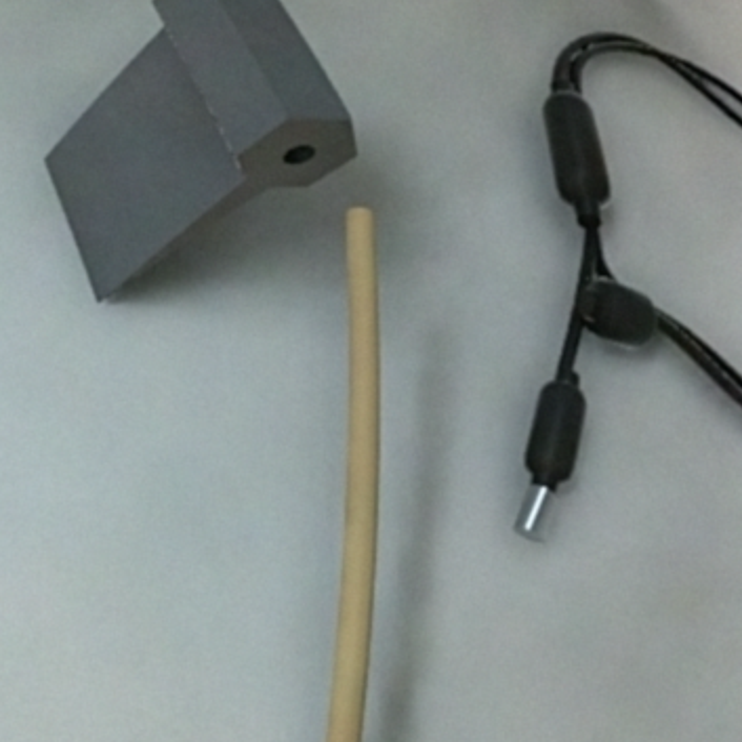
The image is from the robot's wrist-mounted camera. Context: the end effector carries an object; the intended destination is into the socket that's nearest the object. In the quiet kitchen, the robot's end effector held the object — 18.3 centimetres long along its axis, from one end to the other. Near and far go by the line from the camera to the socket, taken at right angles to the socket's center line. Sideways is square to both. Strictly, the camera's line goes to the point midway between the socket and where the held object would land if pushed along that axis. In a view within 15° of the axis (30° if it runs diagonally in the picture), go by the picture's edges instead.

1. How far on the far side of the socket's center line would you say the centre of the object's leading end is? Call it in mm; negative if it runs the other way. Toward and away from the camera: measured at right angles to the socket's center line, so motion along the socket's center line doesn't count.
7.8

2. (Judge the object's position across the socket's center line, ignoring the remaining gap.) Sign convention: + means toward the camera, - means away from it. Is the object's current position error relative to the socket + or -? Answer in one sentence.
The error is -.

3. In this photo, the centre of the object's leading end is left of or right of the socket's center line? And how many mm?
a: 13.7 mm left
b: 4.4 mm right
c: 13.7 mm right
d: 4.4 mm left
b

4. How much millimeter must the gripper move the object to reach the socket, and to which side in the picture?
4.4 mm to the left

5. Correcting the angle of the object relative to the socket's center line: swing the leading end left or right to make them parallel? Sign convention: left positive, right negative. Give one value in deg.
19

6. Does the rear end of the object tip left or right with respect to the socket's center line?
left
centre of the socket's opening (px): [299, 155]
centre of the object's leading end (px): [359, 214]
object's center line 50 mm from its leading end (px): [360, 525]

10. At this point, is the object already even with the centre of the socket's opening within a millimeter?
no
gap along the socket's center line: 9.2 mm
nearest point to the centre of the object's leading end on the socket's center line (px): [322, 202]
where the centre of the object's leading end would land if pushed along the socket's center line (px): [337, 168]
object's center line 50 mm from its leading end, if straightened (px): [475, 517]
